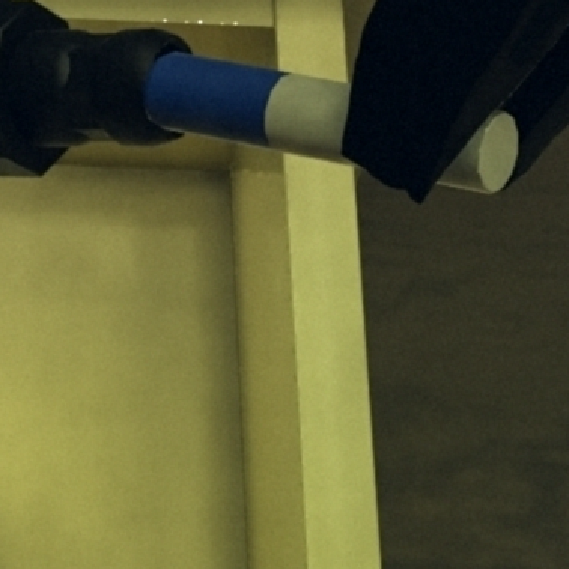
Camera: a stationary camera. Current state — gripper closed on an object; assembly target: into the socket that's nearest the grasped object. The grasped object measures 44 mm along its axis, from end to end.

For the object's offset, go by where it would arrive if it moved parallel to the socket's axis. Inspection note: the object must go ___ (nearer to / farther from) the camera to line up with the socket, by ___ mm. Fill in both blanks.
Farther from, 7.2 mm

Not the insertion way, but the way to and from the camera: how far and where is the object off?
7.2 mm too close to the camera

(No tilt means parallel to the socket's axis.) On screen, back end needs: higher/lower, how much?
Higher, 9°

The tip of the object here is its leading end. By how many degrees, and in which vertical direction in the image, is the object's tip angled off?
9° up

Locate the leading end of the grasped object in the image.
[161, 88]

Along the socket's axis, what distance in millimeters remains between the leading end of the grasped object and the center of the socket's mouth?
2.4 mm

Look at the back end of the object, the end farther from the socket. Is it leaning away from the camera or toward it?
Toward it

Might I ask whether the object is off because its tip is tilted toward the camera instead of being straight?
No

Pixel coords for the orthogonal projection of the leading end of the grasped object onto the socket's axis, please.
[191, 87]

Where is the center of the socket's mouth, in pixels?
[174, 87]

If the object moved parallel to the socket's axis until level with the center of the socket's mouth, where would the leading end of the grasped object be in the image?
[143, 88]

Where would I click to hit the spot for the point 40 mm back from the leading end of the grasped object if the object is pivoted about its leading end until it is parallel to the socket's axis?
[481, 87]
